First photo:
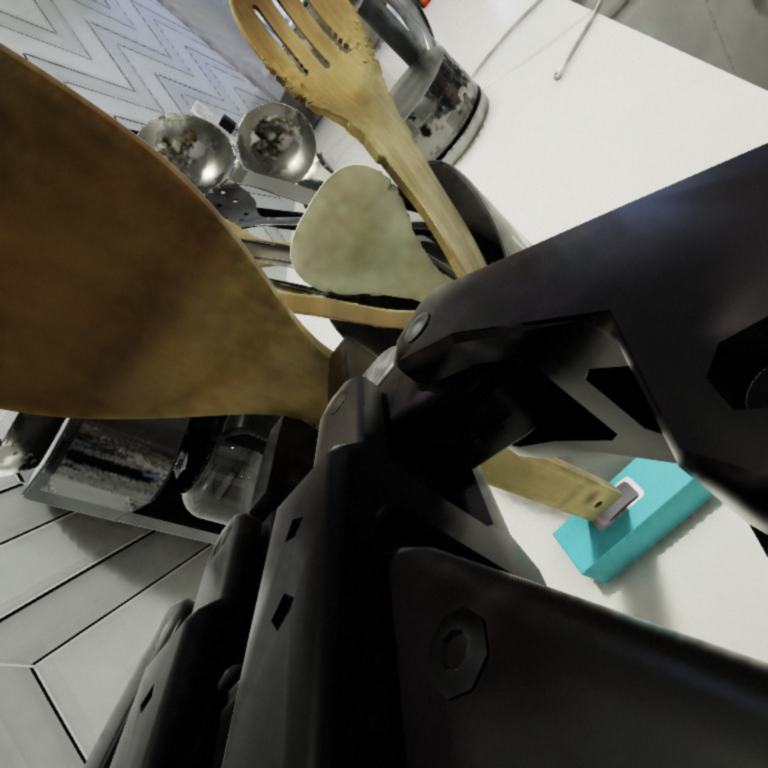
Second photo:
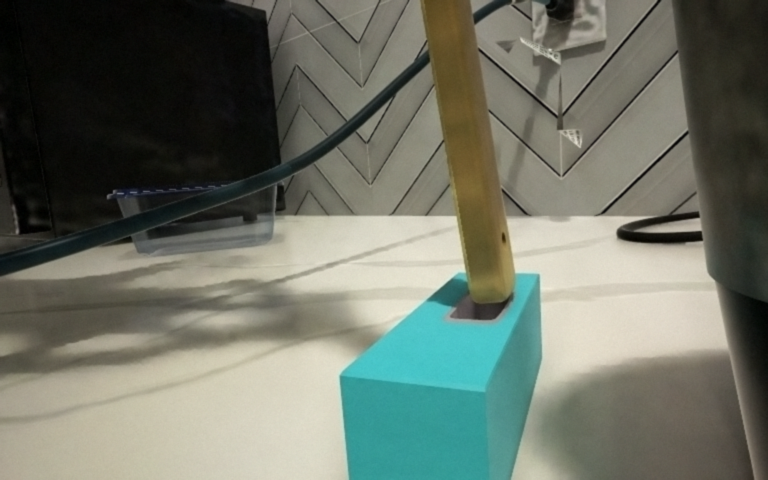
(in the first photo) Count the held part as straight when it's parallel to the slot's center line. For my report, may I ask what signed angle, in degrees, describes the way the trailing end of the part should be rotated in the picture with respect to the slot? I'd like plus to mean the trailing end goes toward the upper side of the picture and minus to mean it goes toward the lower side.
+3°

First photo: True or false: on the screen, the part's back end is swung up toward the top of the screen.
False

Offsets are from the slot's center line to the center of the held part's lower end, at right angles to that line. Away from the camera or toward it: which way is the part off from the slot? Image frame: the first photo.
away

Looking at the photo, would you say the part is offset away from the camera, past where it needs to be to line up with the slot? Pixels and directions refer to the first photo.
Yes

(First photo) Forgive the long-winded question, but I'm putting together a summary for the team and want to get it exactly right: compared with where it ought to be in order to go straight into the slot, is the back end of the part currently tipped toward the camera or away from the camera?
Toward

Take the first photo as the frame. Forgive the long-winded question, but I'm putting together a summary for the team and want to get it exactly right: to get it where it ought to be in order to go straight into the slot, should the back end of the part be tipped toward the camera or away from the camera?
Away

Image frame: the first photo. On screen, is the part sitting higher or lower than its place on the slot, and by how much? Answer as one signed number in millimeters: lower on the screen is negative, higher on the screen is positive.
-2.6 mm

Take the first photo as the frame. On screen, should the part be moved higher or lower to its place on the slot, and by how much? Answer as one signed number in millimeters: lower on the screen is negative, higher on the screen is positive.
+2.6 mm

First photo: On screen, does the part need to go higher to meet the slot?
Yes
